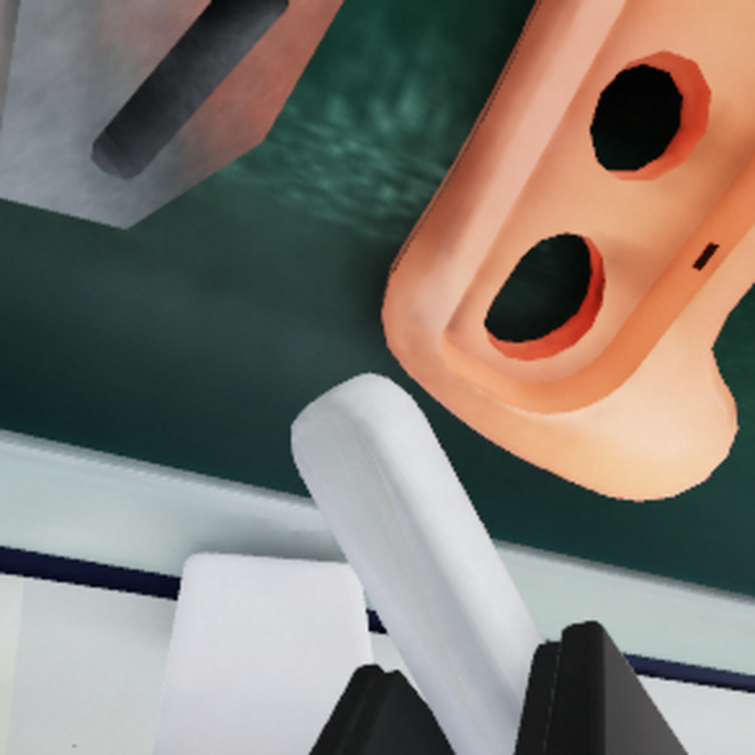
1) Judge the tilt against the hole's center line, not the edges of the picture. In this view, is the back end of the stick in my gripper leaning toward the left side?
Yes

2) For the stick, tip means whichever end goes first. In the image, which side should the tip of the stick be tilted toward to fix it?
Left

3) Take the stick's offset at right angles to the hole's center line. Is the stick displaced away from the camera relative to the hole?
Yes

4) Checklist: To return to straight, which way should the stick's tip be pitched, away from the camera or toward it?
The tip should be pitched 2° toward the camera.

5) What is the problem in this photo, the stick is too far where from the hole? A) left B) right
A
